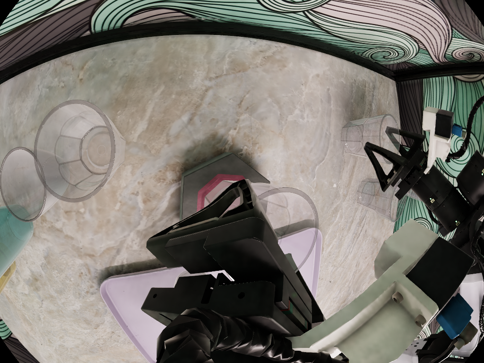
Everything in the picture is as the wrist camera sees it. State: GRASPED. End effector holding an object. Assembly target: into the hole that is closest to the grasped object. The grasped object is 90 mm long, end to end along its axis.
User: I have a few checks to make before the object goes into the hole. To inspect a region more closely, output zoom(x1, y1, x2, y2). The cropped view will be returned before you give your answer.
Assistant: zoom(180, 160, 280, 260)
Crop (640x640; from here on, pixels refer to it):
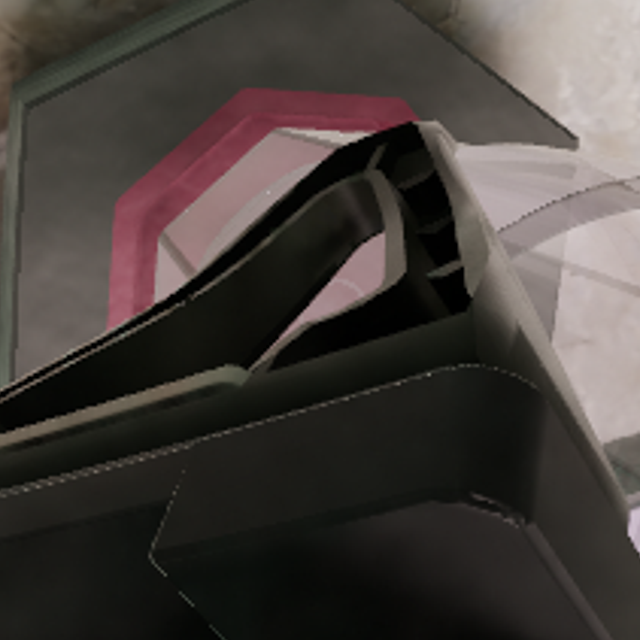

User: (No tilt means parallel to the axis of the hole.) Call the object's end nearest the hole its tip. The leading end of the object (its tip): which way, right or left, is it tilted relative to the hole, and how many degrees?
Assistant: Left, 3.9°

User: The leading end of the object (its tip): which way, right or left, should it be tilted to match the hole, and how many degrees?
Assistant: Right, 3.9°
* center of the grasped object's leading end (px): (325, 306)

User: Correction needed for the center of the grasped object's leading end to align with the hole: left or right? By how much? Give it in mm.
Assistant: right, 2.1 mm
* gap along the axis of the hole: 18.2 mm

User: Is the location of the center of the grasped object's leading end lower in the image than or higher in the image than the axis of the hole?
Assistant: higher

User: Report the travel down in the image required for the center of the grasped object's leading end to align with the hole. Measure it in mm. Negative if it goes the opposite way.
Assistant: 2.1
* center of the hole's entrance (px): (305, 289)
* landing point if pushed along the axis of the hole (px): (294, 279)
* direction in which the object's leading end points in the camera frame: [-0.42, -0.18, 0.89]
